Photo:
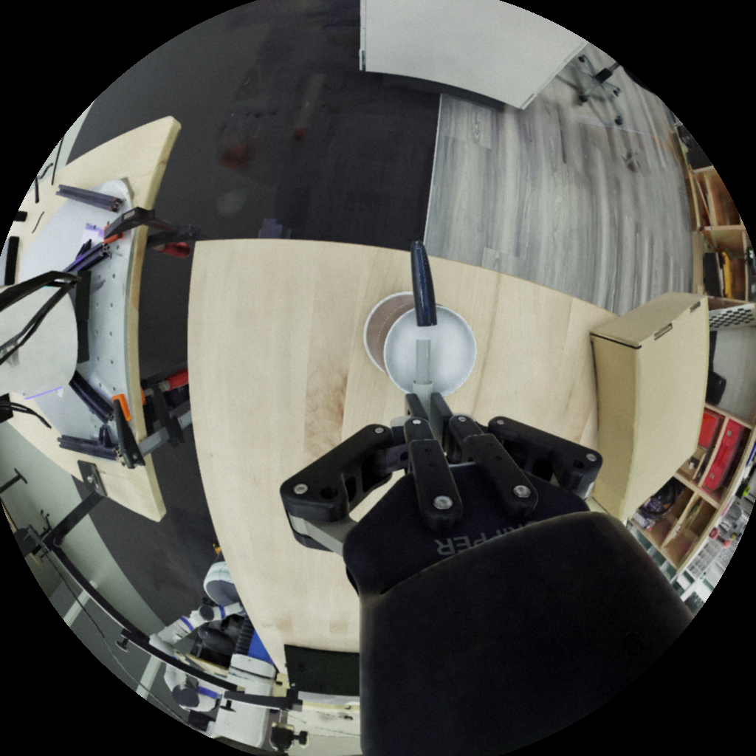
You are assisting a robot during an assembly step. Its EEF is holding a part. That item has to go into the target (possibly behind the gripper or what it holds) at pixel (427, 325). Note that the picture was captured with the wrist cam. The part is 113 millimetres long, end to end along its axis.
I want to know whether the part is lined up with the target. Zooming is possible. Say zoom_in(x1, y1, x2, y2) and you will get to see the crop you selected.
zoom_in(370, 310, 470, 410)
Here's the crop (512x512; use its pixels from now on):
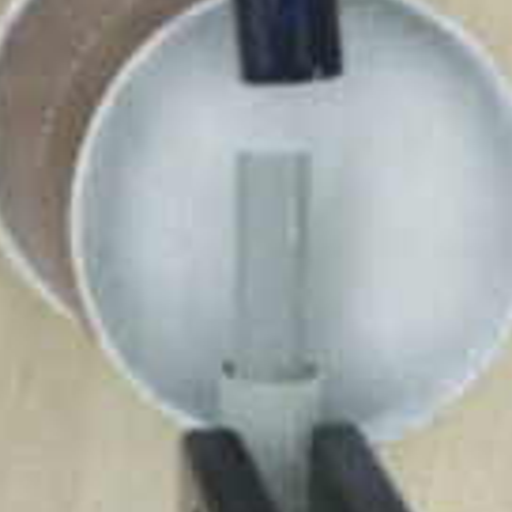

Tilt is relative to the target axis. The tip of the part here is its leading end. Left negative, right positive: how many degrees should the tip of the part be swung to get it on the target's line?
-6.1°

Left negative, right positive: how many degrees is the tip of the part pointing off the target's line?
6.1°

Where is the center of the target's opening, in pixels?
[292, 79]

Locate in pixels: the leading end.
[273, 147]

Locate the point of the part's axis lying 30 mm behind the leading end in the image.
[269, 395]

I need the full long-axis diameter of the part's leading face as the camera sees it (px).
76 px

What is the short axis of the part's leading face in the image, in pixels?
10 px

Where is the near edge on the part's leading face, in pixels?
[273, 153]

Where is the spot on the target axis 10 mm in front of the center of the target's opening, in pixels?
[301, 165]

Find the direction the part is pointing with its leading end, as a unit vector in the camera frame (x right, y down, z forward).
[-0.02, -0.96, -0.27]

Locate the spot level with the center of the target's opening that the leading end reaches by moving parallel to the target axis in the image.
[266, 82]

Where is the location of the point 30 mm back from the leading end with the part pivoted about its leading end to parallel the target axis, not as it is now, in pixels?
[295, 394]
